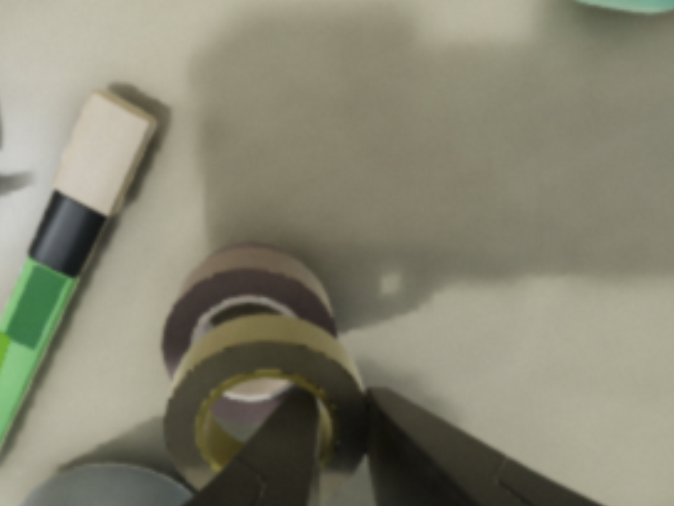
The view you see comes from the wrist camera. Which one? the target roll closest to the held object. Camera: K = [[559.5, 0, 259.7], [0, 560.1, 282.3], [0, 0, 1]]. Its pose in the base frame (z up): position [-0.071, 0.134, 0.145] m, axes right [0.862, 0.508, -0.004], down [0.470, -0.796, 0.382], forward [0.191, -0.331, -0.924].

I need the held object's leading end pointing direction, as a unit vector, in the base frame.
[0.00, -0.01, -1.00]

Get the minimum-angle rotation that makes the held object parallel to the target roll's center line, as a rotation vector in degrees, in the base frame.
[1, 0, 0]

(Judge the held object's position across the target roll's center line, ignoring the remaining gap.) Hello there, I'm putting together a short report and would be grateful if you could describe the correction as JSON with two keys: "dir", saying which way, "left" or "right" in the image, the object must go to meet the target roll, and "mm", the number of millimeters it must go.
{"dir": "left", "mm": 3.8}

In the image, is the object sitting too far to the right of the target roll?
Yes

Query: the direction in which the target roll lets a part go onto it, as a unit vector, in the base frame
[0.00, 0.00, -1.00]

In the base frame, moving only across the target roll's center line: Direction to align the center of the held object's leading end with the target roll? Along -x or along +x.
-x
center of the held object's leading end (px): (266, 398)
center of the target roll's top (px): (250, 350)
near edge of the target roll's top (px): (250, 267)
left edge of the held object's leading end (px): (172, 397)
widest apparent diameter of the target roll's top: 177 px
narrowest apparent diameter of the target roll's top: 155 px
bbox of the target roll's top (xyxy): [161, 268, 337, 424]
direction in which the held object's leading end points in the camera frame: [0.00, -0.37, 0.93]
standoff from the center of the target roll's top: 19.3 mm
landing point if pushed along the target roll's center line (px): (266, 351)
